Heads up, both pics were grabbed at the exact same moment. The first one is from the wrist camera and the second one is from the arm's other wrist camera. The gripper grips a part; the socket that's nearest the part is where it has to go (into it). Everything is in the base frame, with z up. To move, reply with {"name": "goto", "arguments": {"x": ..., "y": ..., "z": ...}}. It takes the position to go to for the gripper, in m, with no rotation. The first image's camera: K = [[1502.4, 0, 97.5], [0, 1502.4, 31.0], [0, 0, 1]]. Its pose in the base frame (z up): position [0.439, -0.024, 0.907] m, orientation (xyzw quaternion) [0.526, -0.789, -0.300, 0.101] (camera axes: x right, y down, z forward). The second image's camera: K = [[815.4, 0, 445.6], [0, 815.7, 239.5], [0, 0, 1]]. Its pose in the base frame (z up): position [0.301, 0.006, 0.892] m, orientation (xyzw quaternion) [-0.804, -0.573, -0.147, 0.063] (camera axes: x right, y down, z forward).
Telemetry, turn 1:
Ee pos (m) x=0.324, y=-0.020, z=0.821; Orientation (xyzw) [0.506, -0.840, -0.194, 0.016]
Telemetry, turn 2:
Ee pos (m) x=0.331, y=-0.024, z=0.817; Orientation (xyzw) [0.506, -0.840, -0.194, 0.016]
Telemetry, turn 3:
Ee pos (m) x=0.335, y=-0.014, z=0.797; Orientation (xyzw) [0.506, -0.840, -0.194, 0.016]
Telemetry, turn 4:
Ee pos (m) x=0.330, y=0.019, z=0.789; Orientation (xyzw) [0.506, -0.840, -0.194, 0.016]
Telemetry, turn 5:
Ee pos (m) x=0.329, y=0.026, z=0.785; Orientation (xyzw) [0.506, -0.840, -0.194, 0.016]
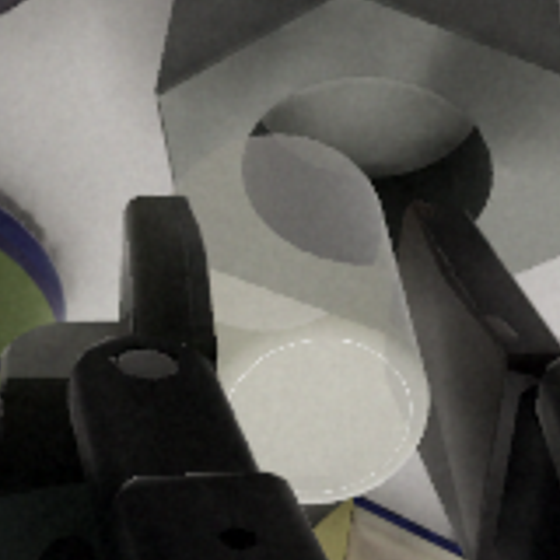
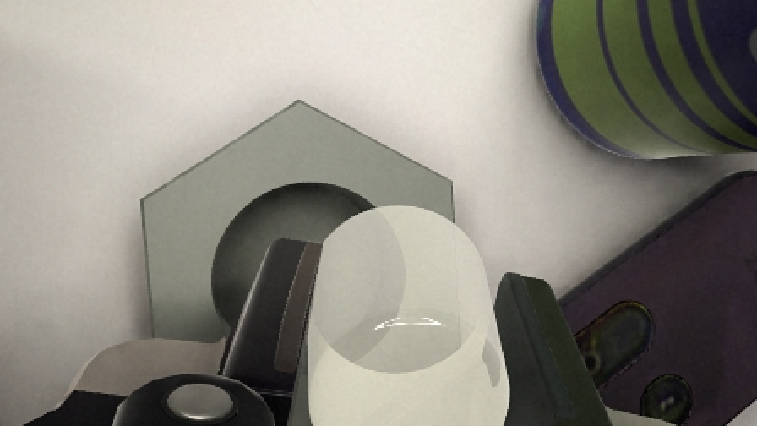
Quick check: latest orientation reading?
[0.506, -0.840, -0.194, 0.016]
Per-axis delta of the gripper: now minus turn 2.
x=-0.002, y=0.050, z=-0.032
